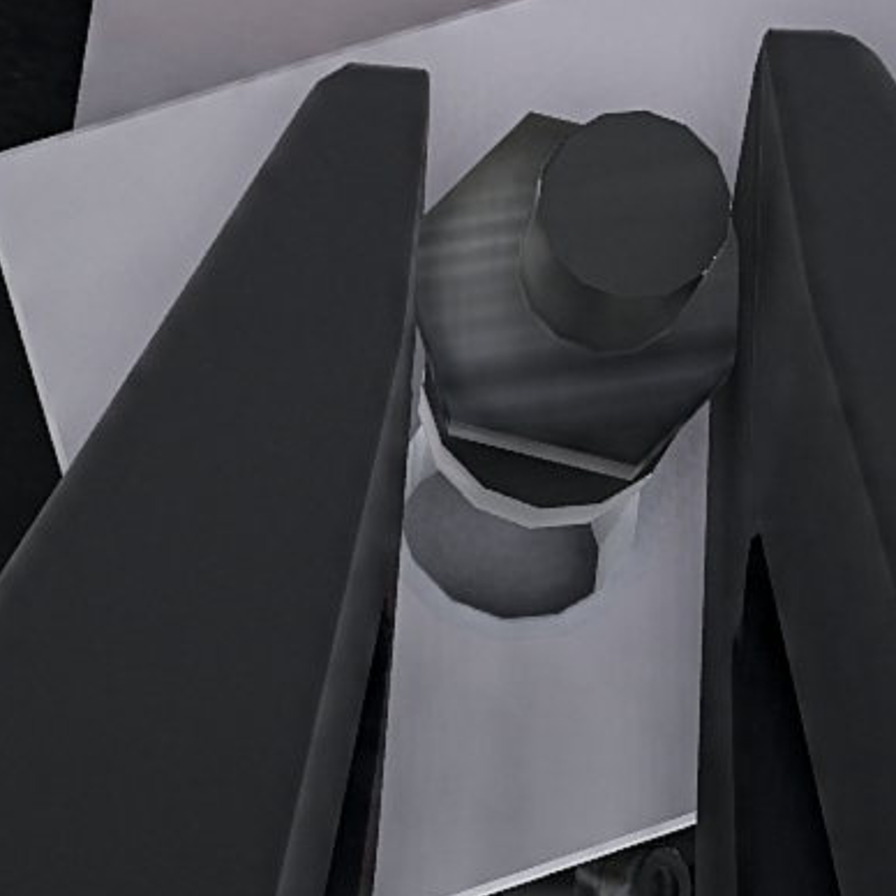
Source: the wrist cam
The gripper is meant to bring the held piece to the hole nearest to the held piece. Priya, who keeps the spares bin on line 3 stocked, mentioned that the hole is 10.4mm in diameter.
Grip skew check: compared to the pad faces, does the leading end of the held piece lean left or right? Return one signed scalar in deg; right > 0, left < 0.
-2
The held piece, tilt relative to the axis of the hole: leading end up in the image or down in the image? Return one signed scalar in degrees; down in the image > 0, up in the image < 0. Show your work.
Leading end at (544, 404)
30 mm back along its center line: (621, 223)
If it were straight, that would be at (618, 210)
The difference has a component of 13.3 px down in the image
At about 34.15 px/mm, that's 13.3 / 34.15 = 0.4 mm
Its rear end leans asin(0.4 / 30) = 1° that way, so its leading end points up in the image
So: -1
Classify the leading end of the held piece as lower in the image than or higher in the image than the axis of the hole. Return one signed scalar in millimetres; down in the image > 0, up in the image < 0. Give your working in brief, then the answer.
Leading end at (544, 404), hole at (518, 496)
Gap along the axis ≈ 12.3 mm
Pushed straight in, it lands at (524, 458)
Its miss has a component of 38.5 px up in the image
Scale that way ≈ 23.53 px/mm
Offset = 38.5 / 23.53 = 1.6 mm
So: -1.6
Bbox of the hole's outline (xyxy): [395, 378, 639, 617]
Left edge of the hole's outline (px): (395, 495)
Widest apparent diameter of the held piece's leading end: 254 px
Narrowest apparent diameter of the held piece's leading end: 243 px
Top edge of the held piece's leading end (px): (543, 280)
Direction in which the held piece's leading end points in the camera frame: [-0.04, 0.28, 0.96]
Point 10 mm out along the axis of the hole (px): (533, 457)
